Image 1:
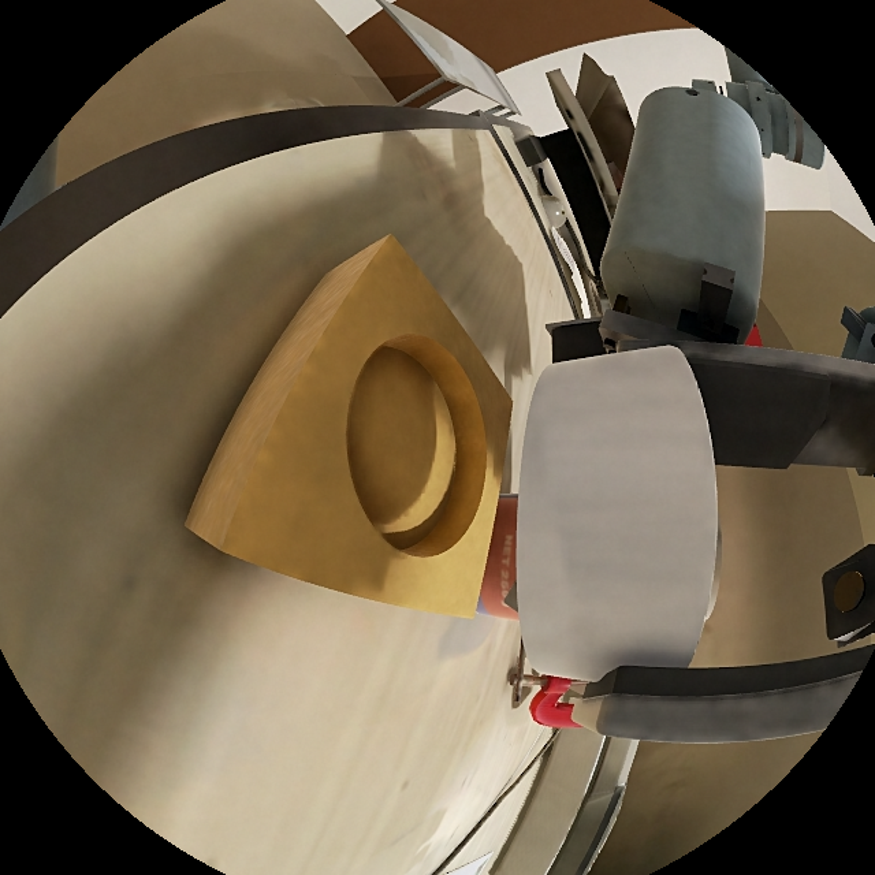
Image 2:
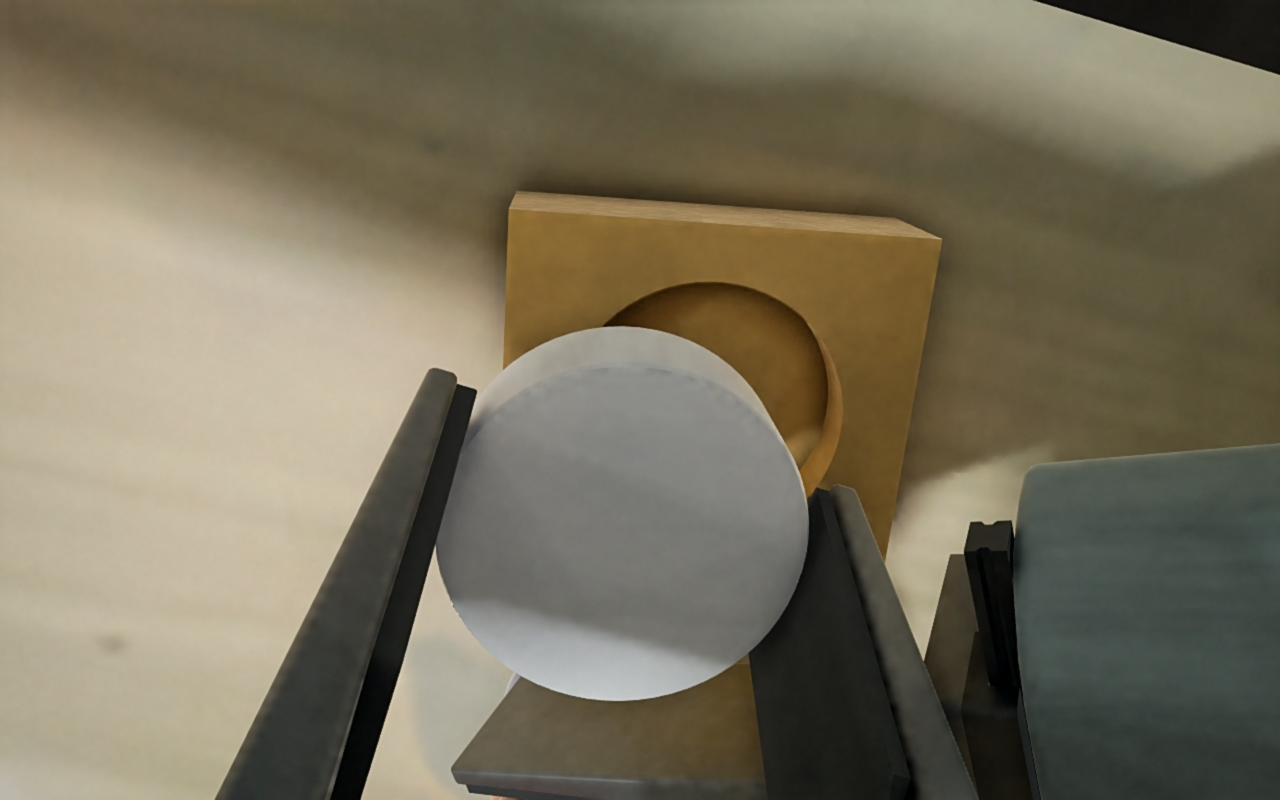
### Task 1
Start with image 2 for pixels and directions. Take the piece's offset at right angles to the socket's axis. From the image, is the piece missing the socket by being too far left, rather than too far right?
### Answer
Yes
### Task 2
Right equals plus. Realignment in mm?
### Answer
17 mm
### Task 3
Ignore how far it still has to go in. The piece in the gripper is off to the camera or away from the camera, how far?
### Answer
To the camera, 6 mm.
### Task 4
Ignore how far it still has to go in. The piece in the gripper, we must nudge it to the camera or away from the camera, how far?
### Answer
Away from the camera, 6 mm.
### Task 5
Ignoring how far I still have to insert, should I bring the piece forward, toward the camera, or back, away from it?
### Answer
I should bring it back.
